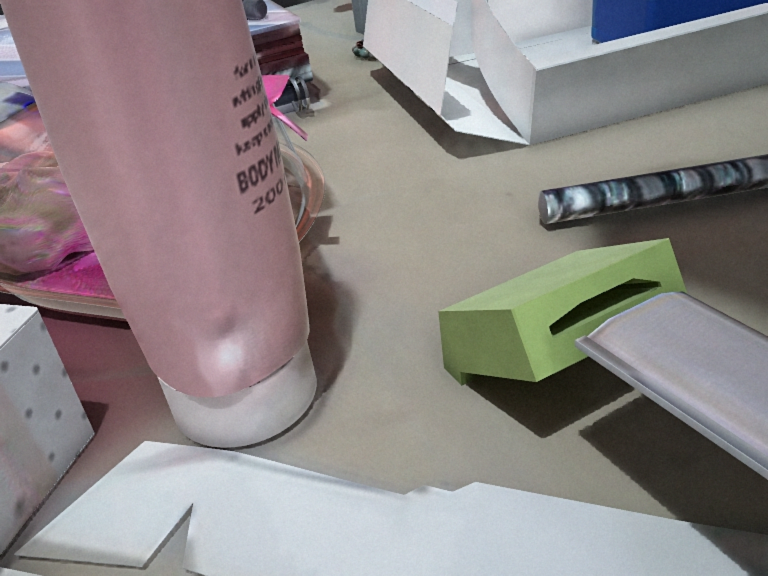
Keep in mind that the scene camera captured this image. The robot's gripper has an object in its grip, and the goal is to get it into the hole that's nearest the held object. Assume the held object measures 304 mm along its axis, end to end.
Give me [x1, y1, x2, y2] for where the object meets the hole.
[438, 100, 768, 430]
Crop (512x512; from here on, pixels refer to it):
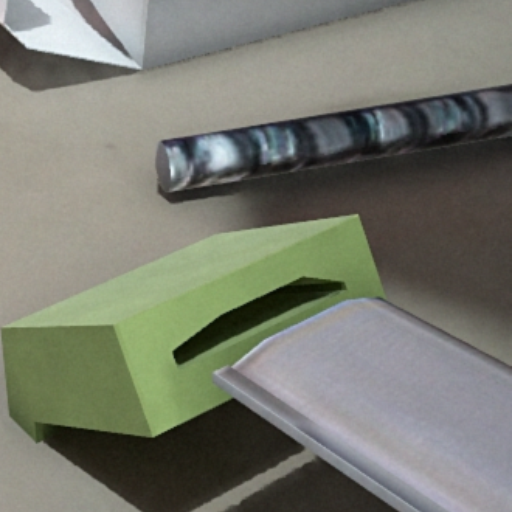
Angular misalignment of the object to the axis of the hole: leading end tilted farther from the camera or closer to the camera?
Closer
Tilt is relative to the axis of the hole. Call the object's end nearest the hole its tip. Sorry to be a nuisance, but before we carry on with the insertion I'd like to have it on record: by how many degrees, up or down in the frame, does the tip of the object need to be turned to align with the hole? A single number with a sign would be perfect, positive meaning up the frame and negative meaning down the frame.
-26°
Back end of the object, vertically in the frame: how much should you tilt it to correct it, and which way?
26°, up
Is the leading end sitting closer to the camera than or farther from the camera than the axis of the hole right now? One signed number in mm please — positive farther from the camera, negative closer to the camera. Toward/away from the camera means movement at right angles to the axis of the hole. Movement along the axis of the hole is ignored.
-2
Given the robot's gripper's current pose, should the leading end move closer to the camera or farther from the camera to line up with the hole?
Farther
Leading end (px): (298, 331)
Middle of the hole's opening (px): (260, 314)
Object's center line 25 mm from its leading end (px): (444, 418)
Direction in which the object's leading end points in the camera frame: [-0.49, -0.41, 0.77]
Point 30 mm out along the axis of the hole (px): (408, 308)
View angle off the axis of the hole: 37°
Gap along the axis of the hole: 10 mm
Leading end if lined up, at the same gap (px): (306, 312)
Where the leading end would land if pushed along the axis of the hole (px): (252, 332)
